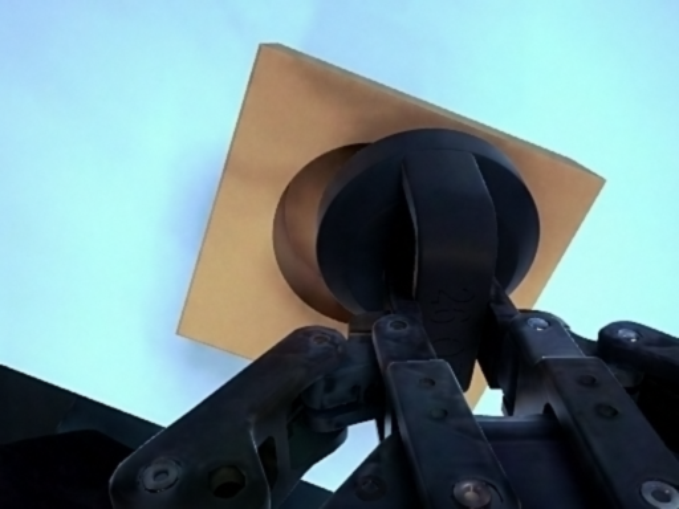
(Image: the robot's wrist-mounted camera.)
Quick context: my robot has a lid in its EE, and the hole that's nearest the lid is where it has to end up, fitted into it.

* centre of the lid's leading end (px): (420, 226)
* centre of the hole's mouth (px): (369, 240)
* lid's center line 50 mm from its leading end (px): (445, 324)
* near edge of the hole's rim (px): (357, 143)
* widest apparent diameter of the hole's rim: 195 px
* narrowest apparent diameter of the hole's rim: 183 px
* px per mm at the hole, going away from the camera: 2.4
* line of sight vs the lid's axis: 35°
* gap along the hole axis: 12.2 mm
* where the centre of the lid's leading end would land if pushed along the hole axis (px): (418, 215)
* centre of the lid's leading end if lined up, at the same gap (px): (368, 252)
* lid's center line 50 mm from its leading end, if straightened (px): (435, 285)

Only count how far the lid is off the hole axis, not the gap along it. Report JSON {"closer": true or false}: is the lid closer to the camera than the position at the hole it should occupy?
{"closer": true}

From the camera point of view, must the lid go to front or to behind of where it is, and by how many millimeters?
To behind, 7.8 mm

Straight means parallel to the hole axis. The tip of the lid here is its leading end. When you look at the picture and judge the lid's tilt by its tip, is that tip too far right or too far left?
The tip is too far left.

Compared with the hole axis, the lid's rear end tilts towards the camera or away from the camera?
away

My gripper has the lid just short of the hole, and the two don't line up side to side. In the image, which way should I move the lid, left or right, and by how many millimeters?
Left, 19.7 mm
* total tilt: 16°
